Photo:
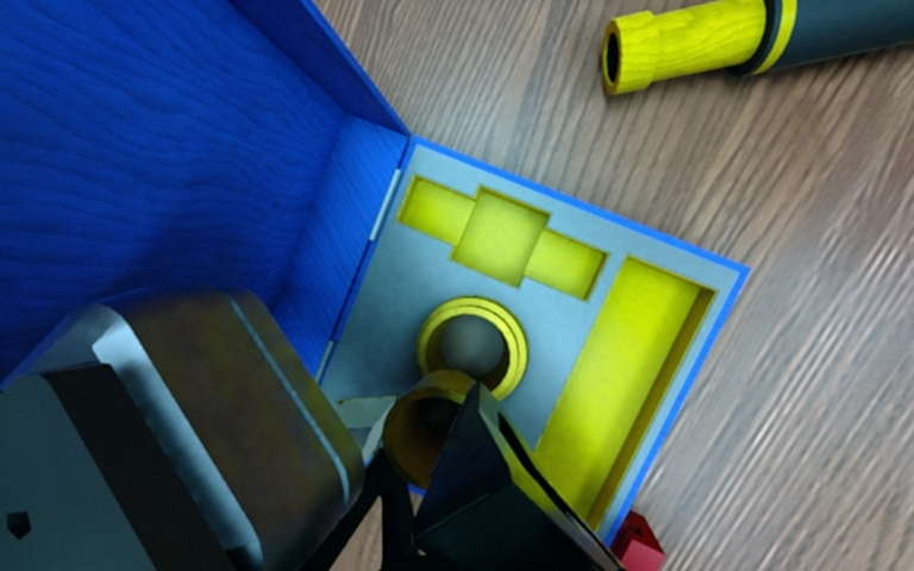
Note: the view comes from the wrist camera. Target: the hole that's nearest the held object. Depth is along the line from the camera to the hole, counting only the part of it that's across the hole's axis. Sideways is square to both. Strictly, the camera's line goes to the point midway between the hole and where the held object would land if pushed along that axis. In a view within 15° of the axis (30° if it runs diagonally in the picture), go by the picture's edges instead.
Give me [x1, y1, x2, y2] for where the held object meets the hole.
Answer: [340, 270, 580, 510]
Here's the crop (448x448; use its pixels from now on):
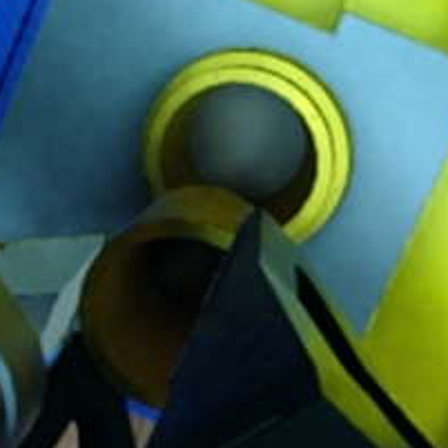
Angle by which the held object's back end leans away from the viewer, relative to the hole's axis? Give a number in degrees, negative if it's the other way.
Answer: 4.8
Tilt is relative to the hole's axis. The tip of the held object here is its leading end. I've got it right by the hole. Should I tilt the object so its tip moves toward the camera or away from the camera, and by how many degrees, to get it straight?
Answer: Tip away from the camera, 4.8°
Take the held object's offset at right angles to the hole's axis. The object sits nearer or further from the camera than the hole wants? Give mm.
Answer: Further, 19 mm.
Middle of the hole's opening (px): x=237, y=160
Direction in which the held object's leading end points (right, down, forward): [0.13, -0.14, 0.98]
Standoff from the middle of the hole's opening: 20 mm
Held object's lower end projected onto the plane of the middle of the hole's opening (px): x=215, y=224
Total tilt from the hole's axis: 5.2°
